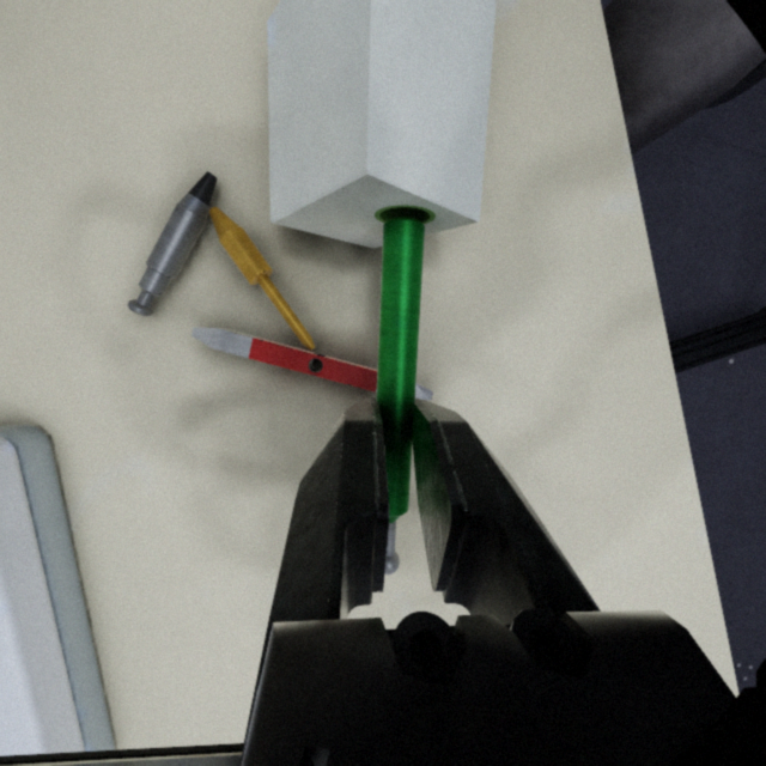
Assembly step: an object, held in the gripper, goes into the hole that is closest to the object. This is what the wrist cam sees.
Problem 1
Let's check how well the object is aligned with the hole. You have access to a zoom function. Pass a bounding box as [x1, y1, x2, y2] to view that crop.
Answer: [310, 160, 530, 380]
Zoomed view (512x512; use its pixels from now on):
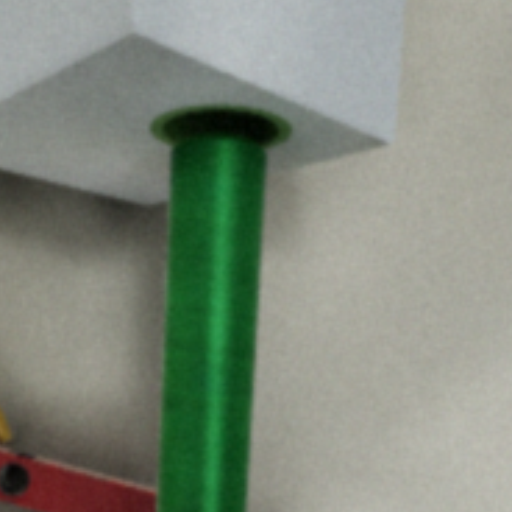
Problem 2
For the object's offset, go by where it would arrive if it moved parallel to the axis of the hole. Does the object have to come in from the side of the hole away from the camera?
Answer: Yes
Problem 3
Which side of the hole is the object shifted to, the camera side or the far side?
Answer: The far side, 3 mm.
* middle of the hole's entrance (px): (220, 131)
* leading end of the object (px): (219, 146)
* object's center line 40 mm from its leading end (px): (203, 471)
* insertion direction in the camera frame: [0.04, -0.99, -0.15]
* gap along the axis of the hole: 1 mm
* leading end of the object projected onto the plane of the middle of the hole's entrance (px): (219, 138)
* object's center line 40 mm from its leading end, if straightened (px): (205, 470)
